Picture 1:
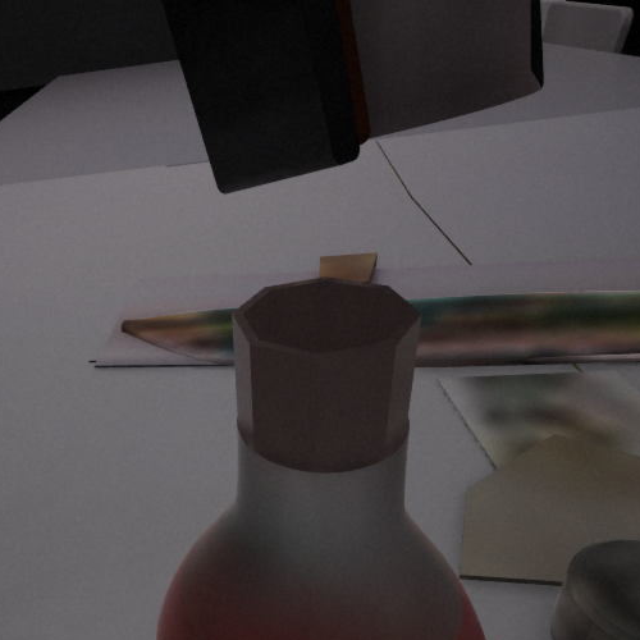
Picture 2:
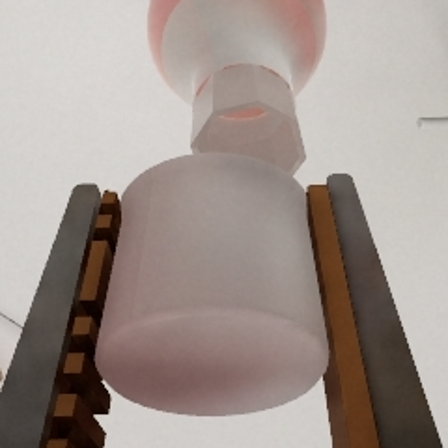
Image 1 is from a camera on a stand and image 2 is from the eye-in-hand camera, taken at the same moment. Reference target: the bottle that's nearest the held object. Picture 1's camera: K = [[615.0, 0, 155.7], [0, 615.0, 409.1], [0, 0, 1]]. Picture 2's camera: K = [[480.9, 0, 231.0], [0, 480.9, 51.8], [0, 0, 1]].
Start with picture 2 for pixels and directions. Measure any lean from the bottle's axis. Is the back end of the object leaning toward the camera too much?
No
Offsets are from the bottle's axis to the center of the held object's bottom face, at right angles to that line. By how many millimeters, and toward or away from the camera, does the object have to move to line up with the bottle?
2 mm away from the camera.
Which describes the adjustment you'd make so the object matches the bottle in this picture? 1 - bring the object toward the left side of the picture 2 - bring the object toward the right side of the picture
2
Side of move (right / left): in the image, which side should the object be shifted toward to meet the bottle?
Right
